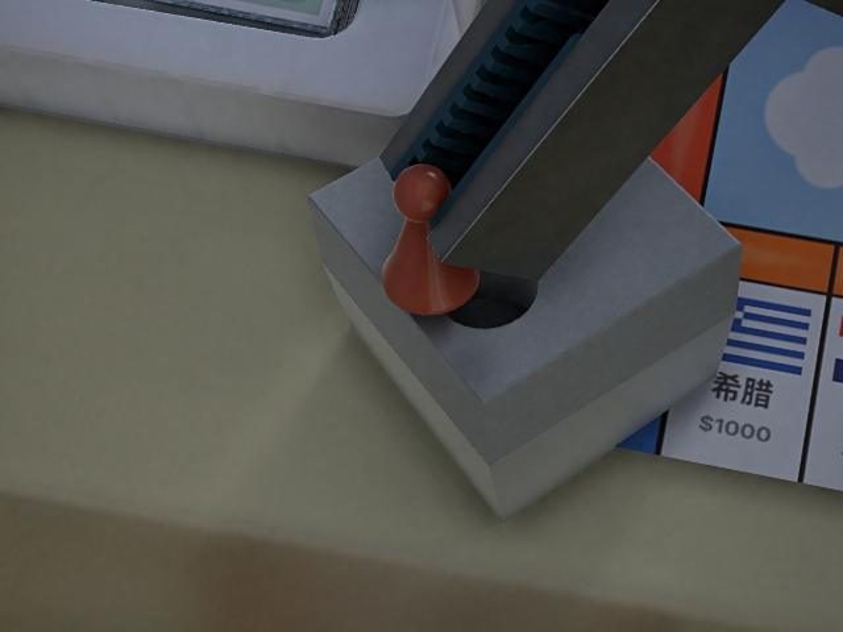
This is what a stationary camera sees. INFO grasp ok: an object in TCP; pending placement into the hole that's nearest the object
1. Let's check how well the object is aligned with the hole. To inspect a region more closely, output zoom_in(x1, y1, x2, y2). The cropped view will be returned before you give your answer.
zoom_in(250, 100, 600, 450)
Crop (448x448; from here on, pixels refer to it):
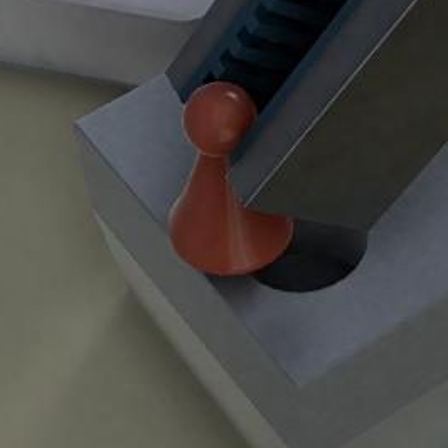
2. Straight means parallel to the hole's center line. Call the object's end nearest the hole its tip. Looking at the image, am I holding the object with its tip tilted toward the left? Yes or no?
Yes
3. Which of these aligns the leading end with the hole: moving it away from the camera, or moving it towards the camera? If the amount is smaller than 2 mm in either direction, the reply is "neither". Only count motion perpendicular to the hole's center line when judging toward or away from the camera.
neither
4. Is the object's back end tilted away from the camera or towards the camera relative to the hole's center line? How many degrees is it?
5 degrees away
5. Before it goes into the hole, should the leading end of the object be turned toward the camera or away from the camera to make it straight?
away
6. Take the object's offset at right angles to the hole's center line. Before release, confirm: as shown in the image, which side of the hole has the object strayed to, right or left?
Left
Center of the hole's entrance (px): [300, 237]
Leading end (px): [231, 231]
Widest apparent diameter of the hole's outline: 134 px
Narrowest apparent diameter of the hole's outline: 106 px
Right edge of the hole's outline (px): [368, 229]
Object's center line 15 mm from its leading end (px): [223, 154]
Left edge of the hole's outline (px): [233, 246]
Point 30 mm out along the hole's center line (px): [286, 95]
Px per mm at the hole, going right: 7.2
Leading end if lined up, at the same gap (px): [298, 217]
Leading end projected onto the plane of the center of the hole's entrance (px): [234, 251]
